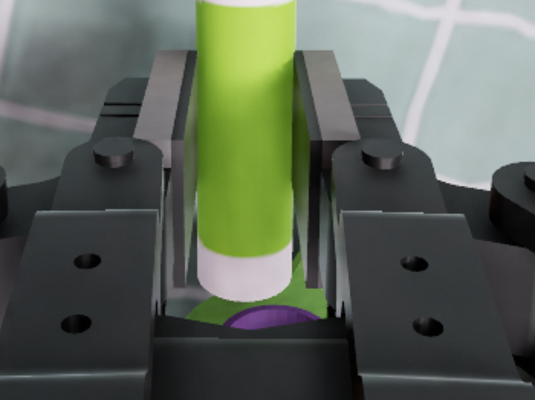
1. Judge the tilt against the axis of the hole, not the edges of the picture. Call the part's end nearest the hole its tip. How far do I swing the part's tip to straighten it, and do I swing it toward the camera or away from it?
2°, away from the camera
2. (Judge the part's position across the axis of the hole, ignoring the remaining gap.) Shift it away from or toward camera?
Toward
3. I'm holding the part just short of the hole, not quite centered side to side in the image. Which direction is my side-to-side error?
Leftward.
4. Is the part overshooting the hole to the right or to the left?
left
